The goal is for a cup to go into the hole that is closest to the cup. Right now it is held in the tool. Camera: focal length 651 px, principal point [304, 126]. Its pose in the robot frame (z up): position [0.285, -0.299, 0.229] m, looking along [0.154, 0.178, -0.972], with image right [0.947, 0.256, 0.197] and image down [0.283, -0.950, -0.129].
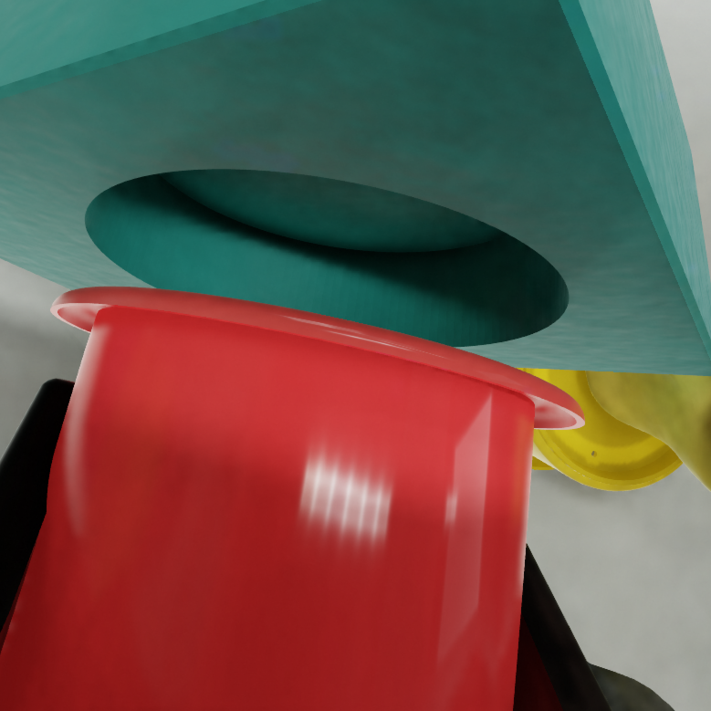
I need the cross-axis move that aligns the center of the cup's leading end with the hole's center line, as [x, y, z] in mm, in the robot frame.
[0.9, -2.4, -6.5]
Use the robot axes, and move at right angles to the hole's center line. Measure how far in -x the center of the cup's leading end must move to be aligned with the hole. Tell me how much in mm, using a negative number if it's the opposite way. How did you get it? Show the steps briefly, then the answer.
Move right ≈ -0.9 mm, along [0.97, 0.09, 0.23]
Move away from the camera ≈ 7.0 mm, along [0.25, -0.34, -0.91]
x: -0.9 × 0.97 + 7.0 × 0.25 = 0.9 mm
Final answer: -0.9
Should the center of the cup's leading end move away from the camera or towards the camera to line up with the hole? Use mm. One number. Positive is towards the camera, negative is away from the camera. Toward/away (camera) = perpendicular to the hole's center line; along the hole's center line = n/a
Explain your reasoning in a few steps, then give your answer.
Leading end at [311, 353], hole at [317, 281]
Gap along the axis ≈ 12.5 mm
Pushed straight in, it lands at [325, 268]
Its miss has a component of 14.3 px towards the camera
Scale that way ≈ 2.05 px/mm
Offset = 14.3 / 2.05 = 7.0 mm
Final answer: -7.0
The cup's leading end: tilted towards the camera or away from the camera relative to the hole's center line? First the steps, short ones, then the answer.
Leading end at [311, 353]
30 mm back along its center line: [263, 611]
If it were straight, that would be at [269, 616]
The difference has a component of 3.0 px away from the camera
At about 1.15 px/mm, that's 3.0 / 1.15 = 2.6 mm
Its back end leans asin(2.6 / 30) = 5° that way, so its leading end points towards the camera
Final answer: Towards
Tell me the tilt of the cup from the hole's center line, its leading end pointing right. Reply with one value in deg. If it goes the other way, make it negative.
+2
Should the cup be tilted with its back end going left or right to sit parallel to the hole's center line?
Right
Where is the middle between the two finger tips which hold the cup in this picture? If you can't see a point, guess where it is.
[260, 461]
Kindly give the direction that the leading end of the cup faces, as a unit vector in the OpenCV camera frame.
[0.20, -0.88, 0.43]
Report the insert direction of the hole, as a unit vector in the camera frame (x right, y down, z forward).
[0.17, -0.85, 0.51]
